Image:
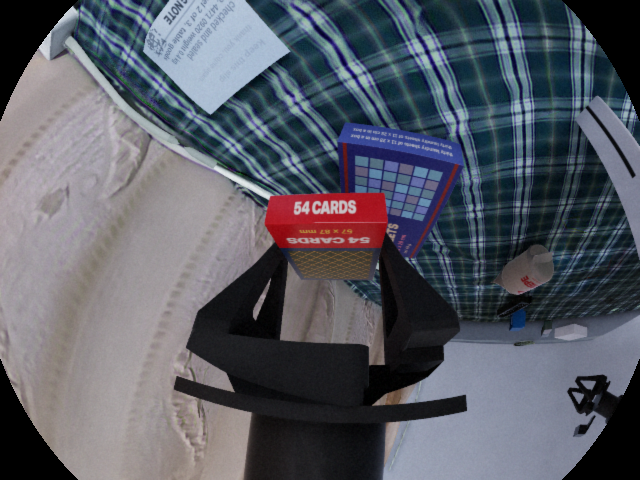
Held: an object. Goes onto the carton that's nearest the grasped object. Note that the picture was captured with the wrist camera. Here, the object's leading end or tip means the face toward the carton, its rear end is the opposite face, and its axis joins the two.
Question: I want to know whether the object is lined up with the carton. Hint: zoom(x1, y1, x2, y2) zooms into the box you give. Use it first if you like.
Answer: zoom(200, 30, 560, 390)
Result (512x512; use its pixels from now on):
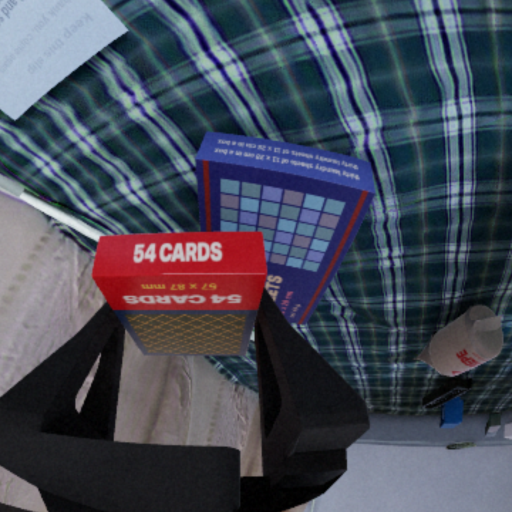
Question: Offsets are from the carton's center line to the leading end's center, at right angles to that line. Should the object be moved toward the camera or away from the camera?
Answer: toward the camera
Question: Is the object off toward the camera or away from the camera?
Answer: away from the camera
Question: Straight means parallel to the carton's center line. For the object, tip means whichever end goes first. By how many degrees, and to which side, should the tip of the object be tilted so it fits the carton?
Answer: 14° to the right
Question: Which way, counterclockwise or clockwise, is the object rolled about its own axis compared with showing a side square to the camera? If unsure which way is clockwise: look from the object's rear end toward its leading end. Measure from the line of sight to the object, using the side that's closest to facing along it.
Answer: Counterclockwise
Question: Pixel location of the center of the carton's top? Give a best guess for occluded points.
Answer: [267, 264]
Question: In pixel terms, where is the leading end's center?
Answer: [188, 291]
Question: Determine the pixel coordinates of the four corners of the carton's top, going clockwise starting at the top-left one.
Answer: [193, 157], [377, 193], [305, 327], [203, 304]
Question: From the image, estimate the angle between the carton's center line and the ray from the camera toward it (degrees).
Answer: 55 degrees
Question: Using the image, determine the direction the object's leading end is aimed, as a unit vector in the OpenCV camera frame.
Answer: [0.05, -0.90, 0.44]
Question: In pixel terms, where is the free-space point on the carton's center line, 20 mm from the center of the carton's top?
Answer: [261, 300]
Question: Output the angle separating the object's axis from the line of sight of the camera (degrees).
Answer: 62 degrees
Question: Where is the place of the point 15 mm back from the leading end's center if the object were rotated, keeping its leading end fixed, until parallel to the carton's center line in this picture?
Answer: [179, 319]
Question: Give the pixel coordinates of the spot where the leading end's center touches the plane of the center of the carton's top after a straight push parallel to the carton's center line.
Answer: [200, 253]
